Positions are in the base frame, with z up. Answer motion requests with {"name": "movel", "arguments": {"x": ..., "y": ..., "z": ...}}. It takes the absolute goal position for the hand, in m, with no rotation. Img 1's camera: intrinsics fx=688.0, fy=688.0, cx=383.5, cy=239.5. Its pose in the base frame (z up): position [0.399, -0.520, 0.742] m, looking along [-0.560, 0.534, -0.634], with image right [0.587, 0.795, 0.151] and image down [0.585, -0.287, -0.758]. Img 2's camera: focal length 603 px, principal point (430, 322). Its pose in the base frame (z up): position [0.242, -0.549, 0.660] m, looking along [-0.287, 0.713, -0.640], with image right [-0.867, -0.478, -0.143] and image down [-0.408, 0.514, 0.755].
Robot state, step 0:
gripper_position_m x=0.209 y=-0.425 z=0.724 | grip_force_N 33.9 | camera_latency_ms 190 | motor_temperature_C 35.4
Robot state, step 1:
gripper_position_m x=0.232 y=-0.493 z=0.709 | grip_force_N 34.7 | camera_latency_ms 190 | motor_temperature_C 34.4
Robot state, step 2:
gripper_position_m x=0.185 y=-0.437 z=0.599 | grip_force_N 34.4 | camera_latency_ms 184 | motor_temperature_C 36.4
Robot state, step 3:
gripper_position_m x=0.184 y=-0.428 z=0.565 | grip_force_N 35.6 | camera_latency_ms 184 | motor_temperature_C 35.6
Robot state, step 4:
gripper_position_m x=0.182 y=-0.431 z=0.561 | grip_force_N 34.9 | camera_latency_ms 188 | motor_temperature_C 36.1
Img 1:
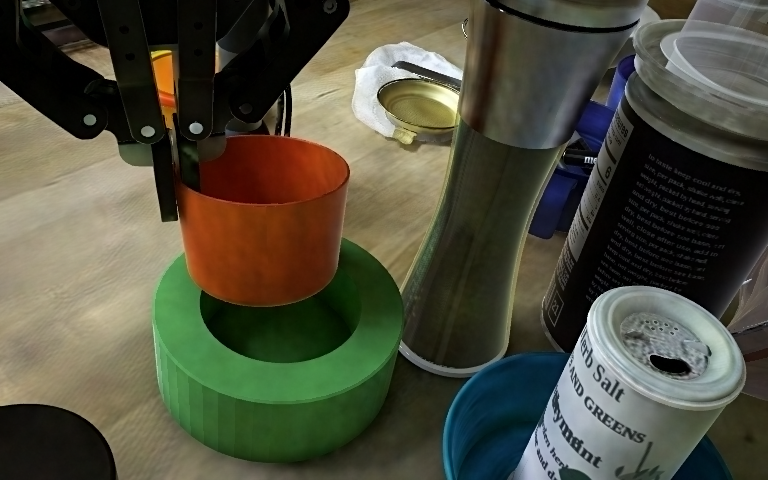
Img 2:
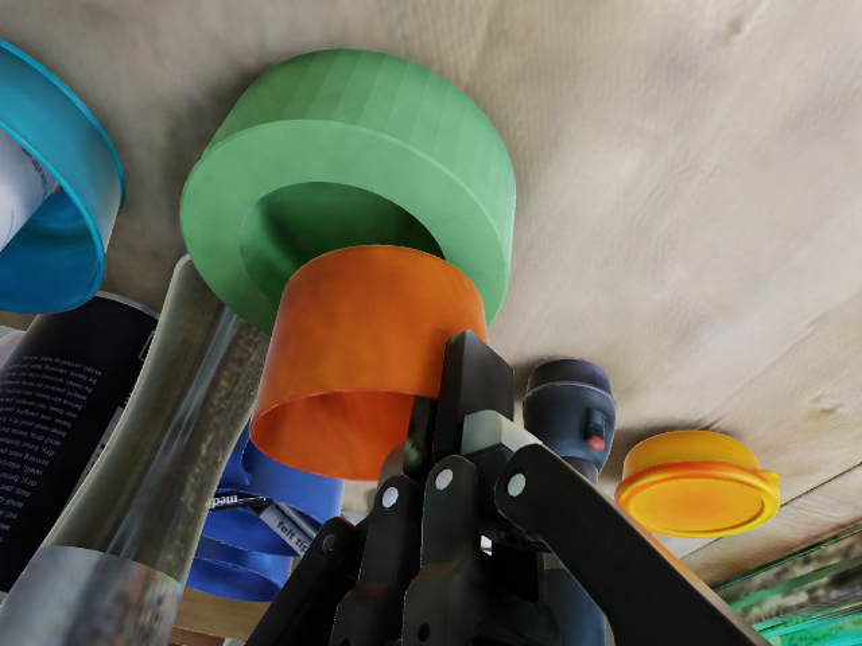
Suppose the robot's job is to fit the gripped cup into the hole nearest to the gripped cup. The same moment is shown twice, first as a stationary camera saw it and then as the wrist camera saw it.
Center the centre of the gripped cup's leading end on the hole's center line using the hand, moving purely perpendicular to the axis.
{"name": "movel", "arguments": {"x": 0.198, "y": -0.430, "z": 0.561}}
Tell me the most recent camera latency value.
188 ms
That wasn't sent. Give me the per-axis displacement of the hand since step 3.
x=-0.002 y=-0.003 z=-0.004
